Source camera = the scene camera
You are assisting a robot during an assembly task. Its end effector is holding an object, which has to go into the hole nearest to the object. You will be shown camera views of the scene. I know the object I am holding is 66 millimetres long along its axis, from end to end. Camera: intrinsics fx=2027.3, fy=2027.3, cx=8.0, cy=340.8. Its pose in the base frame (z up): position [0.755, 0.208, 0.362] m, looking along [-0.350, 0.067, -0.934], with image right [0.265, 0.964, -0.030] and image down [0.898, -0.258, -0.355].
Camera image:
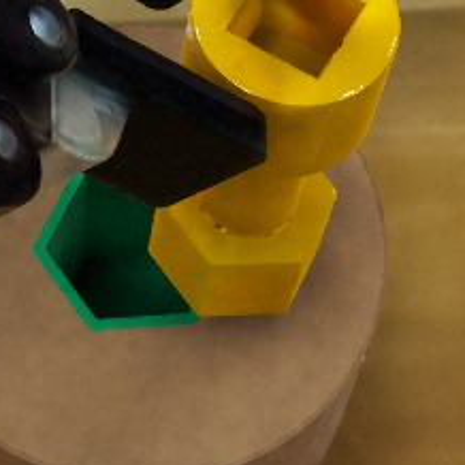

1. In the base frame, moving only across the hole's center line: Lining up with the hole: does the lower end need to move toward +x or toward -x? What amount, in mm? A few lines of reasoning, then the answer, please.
Move to the right ≈ -16.1 mm, along [0.40, 0.91, 0.00]
Move further from the camera ≈ -0.3 mm, along [-0.91, 0.40, 0.00]
x: -16.1 × 0.4 + -0.3 × -0.91 = -6.2 mm
Answer: 6.2 mm -x

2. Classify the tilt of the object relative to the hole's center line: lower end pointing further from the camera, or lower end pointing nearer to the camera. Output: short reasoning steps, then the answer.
If it were straight, the object would be seen about 24° from end-on
It's seen about 29° from end-on
Its top leans 29 - 24 = 5° further from the camera, so its lower end points nearer to the camera
Answer: nearer

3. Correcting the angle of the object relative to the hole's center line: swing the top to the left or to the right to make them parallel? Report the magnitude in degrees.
2° left

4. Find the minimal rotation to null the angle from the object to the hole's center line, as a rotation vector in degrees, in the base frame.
[4, 4, 0]

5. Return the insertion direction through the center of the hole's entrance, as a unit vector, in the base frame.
[0.00, 0.00, -1.00]

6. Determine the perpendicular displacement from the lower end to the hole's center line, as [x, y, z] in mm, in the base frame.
[-6.2, -14.9, 0.0]

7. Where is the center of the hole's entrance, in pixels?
(135, 242)

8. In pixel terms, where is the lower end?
(233, 248)

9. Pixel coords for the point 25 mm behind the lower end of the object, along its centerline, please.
(253, 171)

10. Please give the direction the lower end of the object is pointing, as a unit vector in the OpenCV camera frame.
[-0.02, 0.43, 0.90]

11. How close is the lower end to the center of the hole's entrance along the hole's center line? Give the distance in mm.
2.0 mm

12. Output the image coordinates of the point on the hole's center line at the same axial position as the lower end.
(136, 238)

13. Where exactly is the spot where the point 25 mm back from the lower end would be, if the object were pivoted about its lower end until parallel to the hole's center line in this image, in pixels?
(245, 183)

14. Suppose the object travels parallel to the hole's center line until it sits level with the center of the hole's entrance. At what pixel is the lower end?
(232, 252)
